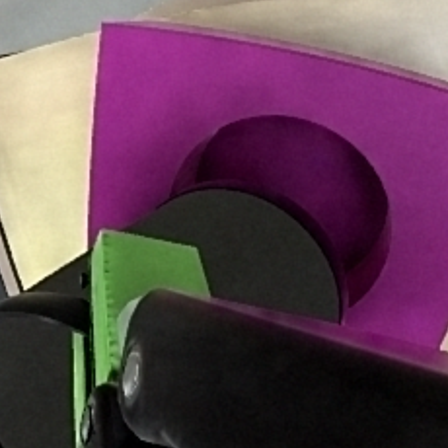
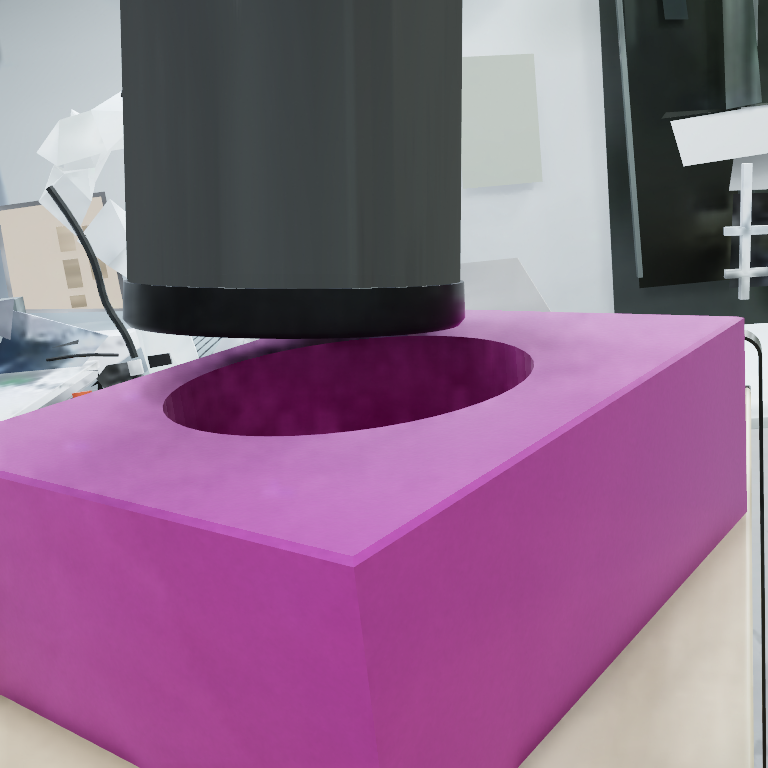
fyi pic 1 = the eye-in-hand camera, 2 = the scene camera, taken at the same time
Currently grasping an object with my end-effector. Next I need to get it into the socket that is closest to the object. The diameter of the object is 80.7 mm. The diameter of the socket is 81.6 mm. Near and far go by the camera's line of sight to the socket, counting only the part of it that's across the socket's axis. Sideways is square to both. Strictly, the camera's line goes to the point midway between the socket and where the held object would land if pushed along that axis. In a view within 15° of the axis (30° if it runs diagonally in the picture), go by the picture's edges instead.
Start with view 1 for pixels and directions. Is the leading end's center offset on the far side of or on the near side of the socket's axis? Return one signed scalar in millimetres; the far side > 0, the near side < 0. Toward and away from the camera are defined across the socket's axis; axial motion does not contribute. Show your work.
View 1: leading end at (237, 288), socket at (276, 229)
View 2: leading end at (296, 321), socket at (348, 377)
Let g be the gap along the axis, d the offset away from view 1's camera, and s the offset to the right in view 1
s ≈ -3.7 mm
In view 1 it looks 25.2 mm out along the axis: 0.4 g + 0.92 d + 0.02 s = 25.2
In view 2 it looks 14.8 mm out along the axis: 0.97 g + 0.19 d - 0.14 s = 14.8
Solving: g = 10.2 mm, d = 23.0 mm
Final answer: +23.0
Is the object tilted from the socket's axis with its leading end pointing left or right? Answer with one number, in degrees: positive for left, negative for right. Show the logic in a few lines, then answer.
Leading end at (237, 288)
10 mm back along its center line: (227, 300)
If it were straight, that would be at (230, 302)
The difference has a component of 4.4 px left
At about 2.91 px/mm, that's 4.4 / 2.91 = 1.5 mm
Its back end leans asin(1.5 / 10) = 9° that way, so its leading end points right
Final answer: -9
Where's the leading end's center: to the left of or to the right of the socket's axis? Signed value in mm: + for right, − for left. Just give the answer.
-3.7
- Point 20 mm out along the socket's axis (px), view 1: (266, 252)
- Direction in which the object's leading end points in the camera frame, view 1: [0.37, -0.41, 0.84]
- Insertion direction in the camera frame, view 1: [0.23, -0.48, 0.85]
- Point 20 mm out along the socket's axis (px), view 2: (337, 288)
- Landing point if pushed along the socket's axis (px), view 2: (302, 362)
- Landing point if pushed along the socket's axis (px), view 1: (243, 276)
